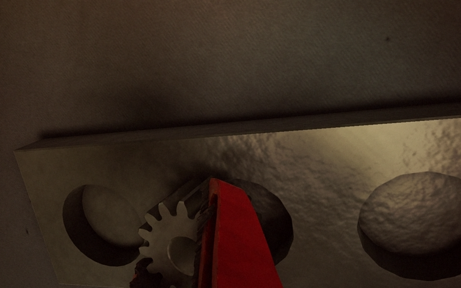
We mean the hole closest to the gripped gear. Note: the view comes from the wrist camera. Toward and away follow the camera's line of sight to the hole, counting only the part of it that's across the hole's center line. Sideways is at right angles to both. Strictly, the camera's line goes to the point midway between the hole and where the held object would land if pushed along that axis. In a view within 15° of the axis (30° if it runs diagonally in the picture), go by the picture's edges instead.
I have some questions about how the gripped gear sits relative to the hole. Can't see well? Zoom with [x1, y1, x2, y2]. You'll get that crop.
[120, 18, 390, 288]
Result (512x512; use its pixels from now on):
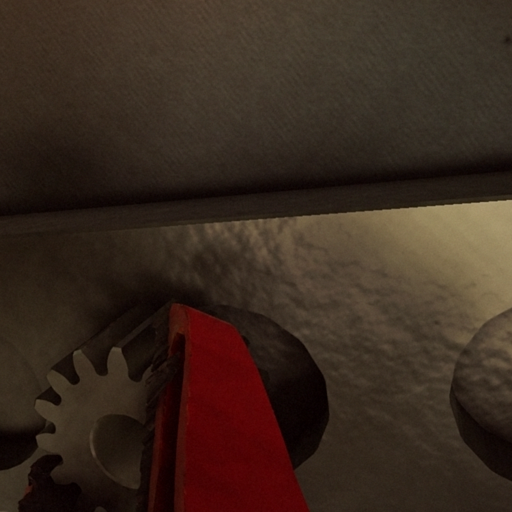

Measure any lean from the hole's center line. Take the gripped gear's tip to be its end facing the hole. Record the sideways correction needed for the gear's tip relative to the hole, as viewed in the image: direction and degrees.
Left, 7°

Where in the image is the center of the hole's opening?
(227, 397)

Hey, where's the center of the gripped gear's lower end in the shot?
(182, 387)

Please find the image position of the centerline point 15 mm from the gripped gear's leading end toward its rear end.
(151, 423)

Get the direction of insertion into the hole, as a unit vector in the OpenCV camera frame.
[0.27, -0.31, 0.91]

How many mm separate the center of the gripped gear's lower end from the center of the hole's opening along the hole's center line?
4 mm

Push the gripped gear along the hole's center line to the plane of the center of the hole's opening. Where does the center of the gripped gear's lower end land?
(188, 378)
